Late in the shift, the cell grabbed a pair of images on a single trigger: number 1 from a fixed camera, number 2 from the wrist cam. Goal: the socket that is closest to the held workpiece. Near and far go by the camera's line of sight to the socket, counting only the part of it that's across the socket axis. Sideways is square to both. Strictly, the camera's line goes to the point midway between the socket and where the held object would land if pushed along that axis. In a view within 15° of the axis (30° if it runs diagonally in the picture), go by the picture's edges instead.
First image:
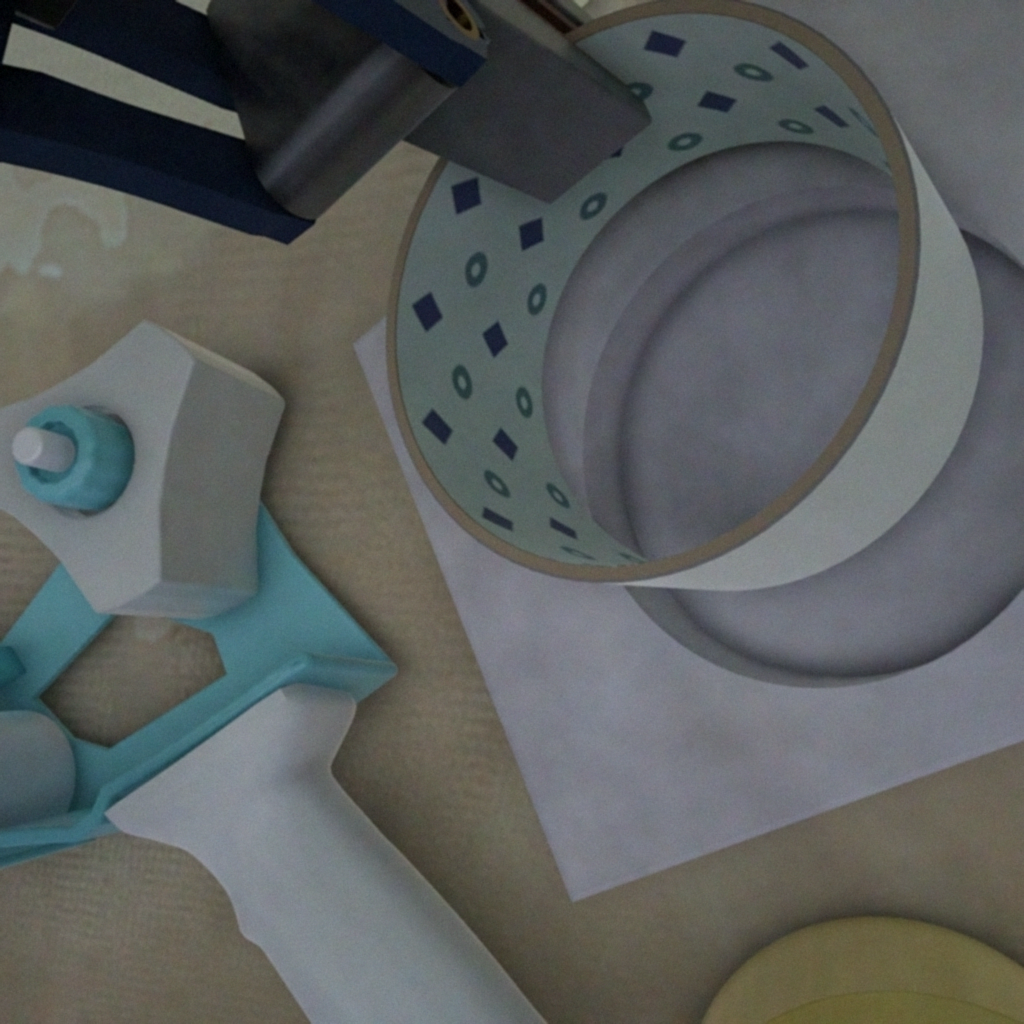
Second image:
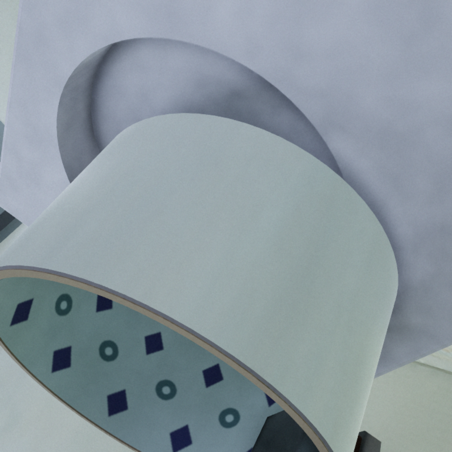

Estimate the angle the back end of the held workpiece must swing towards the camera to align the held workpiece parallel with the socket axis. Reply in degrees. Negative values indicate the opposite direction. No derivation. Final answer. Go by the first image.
0
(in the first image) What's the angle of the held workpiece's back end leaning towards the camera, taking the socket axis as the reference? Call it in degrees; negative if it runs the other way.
0
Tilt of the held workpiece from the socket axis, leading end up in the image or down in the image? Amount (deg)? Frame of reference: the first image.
4 deg down
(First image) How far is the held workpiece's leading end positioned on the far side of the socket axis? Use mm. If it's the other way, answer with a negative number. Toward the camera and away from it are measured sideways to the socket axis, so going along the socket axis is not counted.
+13.6
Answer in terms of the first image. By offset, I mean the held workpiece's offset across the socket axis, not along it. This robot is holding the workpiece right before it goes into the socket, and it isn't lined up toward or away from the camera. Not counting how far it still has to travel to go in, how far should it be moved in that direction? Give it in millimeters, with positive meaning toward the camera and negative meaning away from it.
+13.6 mm
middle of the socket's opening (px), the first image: x=796, y=437
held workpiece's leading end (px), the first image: x=729, y=358
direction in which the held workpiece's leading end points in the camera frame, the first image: [0.55, 0.09, 0.83]
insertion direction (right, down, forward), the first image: [0.58, 0.02, 0.81]
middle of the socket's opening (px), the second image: x=191, y=200
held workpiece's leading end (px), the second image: x=234, y=250
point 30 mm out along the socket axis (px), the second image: x=127, y=278
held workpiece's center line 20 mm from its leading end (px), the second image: x=199, y=311
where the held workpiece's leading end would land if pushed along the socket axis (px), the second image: x=244, y=234
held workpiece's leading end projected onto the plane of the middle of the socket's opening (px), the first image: x=743, y=363
